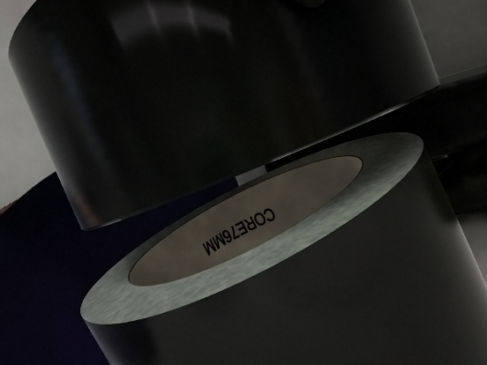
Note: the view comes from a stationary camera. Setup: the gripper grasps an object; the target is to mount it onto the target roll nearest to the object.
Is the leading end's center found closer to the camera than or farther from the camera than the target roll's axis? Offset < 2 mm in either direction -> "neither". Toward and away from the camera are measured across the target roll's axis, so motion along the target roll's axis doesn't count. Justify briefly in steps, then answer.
Leading end at (250, 161), target roll at (240, 214)
Gap along the axis ≈ 12.1 mm
Pushed straight on, it lands at (267, 194)
Its miss has a component of 5.2 px farther from the camera
Scale that way ≈ 0.63 px/mm
Offset = 5.2 / 0.63 = 8.3 mm
Answer: farther
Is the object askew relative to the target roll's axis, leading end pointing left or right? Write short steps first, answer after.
Leading end at (250, 161)
50 mm back along its center line: (191, 14)
If it were straight, that would be at (177, 17)
The difference has a component of 14.7 px right
At about 3.24 px/mm, that's 14.7 / 3.24 = 4.5 mm
Its back end leans asin(4.5 / 50) = 5° that way, so its leading end points left
Answer: left
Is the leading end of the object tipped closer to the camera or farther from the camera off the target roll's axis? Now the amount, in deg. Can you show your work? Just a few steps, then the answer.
If it were straight, the object would be seen about 84° from end-on
It's seen about 88° from end-on
Its back end leans 88 - 84 = 4° farther from the camera, so its leading end points closer to the camera
Answer: 4° closer
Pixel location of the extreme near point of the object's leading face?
(267, 164)
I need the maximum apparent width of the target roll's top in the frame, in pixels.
382
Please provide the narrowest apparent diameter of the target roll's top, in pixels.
86
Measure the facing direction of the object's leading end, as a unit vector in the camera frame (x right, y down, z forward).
[0.38, 0.92, 0.06]
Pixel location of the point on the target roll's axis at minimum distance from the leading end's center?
(222, 179)
